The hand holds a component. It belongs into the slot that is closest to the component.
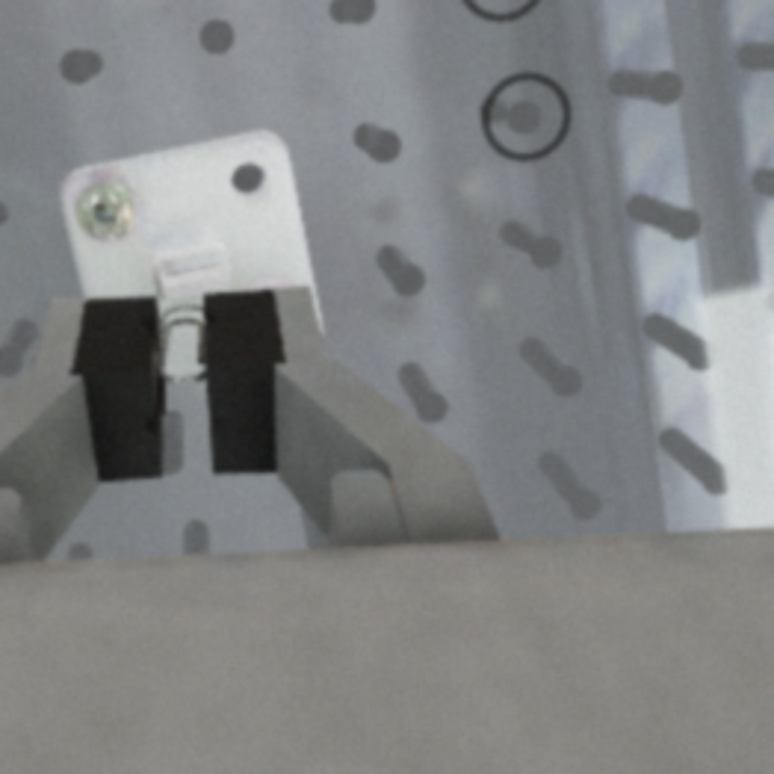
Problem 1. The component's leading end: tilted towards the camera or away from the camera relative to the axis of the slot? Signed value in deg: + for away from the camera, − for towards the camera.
+5
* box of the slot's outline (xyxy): [161, 263, 221, 287]
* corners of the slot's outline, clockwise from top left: (161, 274), (218, 263), (221, 276), (164, 287)
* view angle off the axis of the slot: 17°
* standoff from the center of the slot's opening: 3.1 mm
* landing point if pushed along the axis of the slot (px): (187, 301)
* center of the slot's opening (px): (191, 275)
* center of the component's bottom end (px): (186, 307)
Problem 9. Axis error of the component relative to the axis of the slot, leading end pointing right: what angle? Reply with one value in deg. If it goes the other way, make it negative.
+1
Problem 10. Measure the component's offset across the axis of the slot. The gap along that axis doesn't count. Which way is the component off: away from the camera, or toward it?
away
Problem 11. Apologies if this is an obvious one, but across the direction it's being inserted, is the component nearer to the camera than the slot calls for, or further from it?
further
